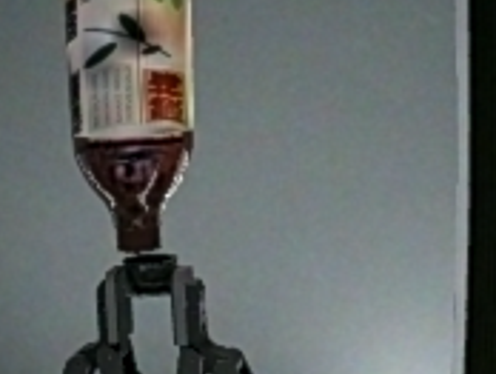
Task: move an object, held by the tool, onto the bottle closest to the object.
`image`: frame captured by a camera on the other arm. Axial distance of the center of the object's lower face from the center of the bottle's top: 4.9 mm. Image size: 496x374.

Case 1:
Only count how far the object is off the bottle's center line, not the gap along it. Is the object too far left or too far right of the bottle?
right

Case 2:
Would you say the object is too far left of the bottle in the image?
No

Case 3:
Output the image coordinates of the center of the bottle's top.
x=139, y=248

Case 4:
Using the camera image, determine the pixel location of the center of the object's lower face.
x=149, y=259

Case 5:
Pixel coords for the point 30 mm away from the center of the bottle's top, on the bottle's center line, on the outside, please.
x=142, y=304

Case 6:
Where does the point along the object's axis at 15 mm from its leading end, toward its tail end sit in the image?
x=151, y=287

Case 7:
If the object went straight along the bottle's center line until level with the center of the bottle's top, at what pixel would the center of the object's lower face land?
x=149, y=249

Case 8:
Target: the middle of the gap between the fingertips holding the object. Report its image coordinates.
x=149, y=282

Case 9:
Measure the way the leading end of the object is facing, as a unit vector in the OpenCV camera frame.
[-0.03, -0.97, -0.24]
